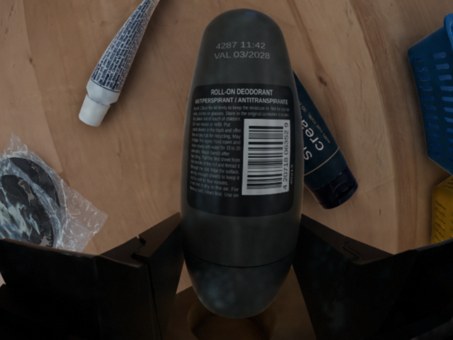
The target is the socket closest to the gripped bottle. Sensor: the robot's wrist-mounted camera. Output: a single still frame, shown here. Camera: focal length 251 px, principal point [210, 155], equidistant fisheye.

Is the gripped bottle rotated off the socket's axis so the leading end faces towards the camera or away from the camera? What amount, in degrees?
1.1 deg towards
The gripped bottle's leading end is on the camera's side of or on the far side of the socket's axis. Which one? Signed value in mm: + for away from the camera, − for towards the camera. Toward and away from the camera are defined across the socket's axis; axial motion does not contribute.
-3.3
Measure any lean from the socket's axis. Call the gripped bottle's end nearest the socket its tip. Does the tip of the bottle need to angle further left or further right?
Further left
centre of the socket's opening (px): [232, 317]
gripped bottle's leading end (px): [236, 295]
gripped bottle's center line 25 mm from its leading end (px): [239, 247]
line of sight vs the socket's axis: 43.4 deg
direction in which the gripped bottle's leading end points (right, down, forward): [0.00, 0.99, 0.15]
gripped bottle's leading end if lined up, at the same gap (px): [236, 291]
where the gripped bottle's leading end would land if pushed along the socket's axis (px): [231, 322]
